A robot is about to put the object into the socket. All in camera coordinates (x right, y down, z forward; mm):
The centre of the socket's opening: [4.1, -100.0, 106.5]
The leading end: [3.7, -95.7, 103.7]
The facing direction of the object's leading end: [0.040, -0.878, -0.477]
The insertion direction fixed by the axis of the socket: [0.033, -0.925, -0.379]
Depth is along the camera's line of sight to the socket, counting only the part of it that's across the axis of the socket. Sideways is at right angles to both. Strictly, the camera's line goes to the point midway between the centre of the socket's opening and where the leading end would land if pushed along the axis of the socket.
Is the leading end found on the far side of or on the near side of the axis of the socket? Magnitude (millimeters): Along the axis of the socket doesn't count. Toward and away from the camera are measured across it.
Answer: 4.2 mm to the near side

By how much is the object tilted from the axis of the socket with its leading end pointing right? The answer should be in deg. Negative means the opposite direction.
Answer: 1

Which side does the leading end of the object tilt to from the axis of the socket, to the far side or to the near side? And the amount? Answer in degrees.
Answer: 6° to the near side

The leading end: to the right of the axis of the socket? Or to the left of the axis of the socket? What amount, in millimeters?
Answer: 0.2 mm left
